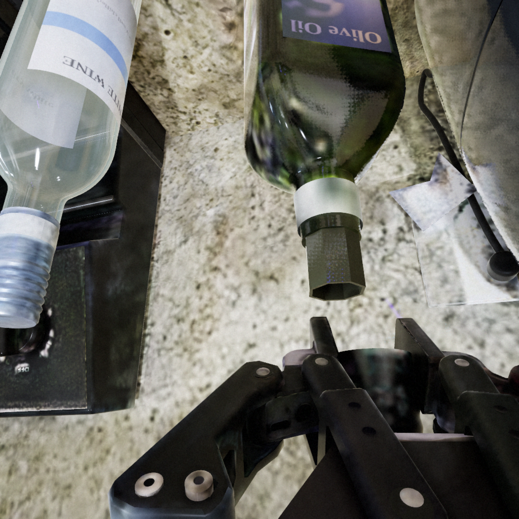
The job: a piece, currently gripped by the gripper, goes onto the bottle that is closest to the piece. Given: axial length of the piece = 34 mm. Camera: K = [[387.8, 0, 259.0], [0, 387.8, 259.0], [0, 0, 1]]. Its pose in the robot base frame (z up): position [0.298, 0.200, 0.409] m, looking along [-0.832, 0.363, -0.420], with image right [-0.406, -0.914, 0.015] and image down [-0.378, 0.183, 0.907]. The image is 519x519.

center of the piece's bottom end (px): [369, 356]
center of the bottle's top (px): [336, 291]
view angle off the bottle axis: 70.5 degrees
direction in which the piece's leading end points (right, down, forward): [0.01, -0.91, 0.42]
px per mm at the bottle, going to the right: 2.3
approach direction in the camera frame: [-0.02, -0.91, 0.42]

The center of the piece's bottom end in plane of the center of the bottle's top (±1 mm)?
no
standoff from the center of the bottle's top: 2.98 cm
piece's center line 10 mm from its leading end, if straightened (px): [373, 383]
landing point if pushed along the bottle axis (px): [359, 284]

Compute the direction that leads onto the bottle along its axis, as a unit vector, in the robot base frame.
[0.00, 0.00, -1.00]

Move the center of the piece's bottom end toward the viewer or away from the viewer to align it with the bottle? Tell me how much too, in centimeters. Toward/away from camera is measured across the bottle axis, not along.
0.64 cm away

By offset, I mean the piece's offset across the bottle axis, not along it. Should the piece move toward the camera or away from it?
away

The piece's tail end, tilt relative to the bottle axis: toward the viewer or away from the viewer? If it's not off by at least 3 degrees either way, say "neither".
neither

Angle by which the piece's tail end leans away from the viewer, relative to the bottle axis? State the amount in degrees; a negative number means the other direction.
-0.5

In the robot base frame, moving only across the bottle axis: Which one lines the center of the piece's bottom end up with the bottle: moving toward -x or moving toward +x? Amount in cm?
0.46 cm -x

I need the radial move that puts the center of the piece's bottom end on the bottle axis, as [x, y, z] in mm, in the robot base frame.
[-4.6, 11.0, 0.0]
